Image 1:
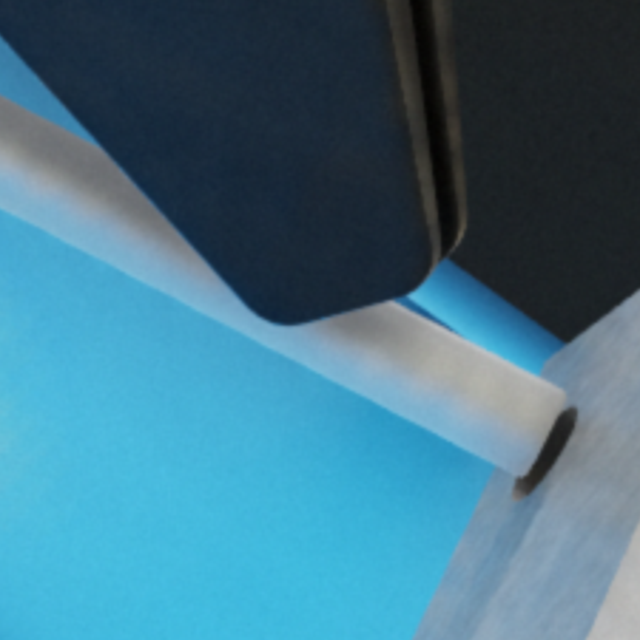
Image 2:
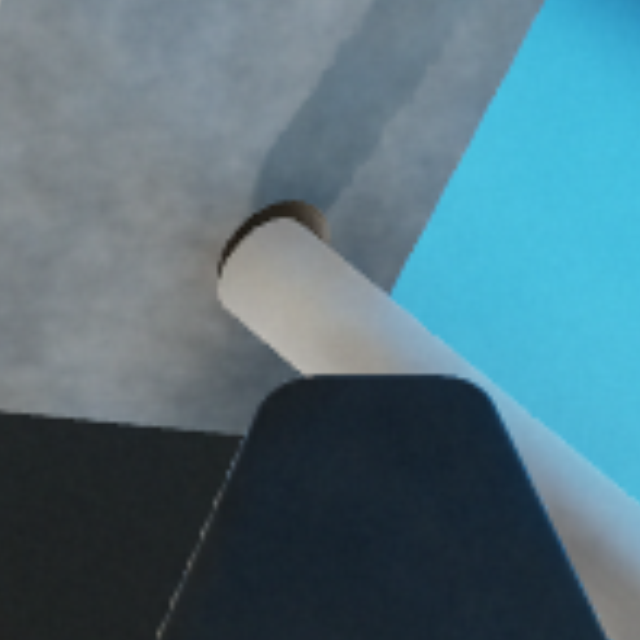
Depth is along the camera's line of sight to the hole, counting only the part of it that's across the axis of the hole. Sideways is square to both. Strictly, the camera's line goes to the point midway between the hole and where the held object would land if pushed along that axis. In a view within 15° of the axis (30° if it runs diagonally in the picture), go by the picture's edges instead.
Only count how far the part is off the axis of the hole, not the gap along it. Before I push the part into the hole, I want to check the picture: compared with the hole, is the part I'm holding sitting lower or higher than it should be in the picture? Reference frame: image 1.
higher
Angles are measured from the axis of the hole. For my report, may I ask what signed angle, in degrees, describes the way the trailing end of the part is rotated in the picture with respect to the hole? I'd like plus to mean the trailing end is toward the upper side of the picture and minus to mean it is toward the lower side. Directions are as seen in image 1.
-5.0°
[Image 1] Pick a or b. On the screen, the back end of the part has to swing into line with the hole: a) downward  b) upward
b
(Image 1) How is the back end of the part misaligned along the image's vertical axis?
Tilted down
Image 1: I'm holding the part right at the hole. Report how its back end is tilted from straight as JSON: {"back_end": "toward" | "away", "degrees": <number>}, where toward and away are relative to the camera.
{"back_end": "away", "degrees": 13.0}
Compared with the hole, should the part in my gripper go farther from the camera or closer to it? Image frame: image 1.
It should go farther from the camera.
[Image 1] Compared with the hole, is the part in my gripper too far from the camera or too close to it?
It's too close to the camera.
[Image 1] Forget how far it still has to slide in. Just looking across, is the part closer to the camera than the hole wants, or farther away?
closer
